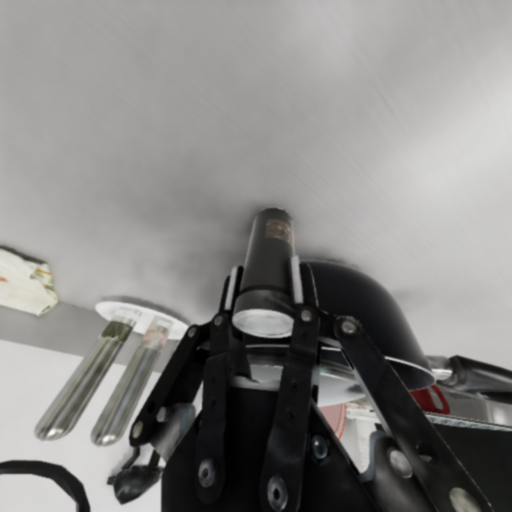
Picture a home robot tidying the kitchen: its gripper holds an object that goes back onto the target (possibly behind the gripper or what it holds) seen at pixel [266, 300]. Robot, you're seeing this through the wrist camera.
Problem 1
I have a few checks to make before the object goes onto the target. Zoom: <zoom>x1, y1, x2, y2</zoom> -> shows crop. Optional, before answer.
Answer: <zoom>240, 230, 340, 330</zoom>
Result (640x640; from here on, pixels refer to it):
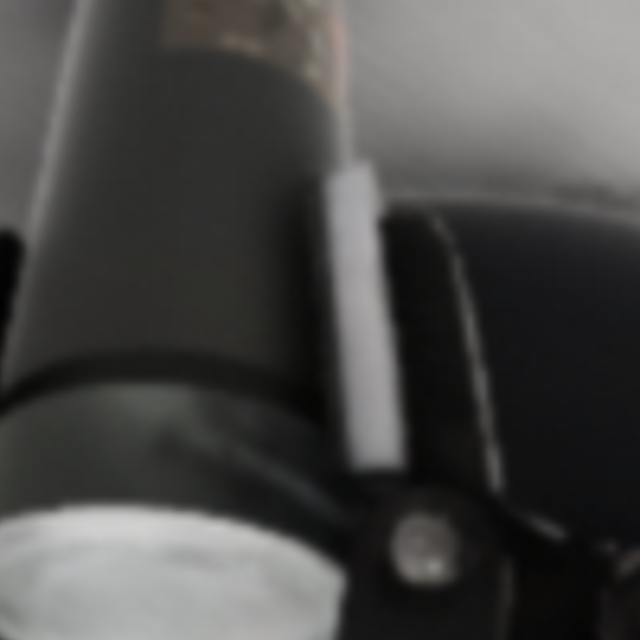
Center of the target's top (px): [172, 454]
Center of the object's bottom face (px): [167, 490]
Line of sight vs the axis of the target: 62 degrees
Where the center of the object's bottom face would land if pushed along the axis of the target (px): [171, 445]
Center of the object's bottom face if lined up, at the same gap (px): [168, 498]
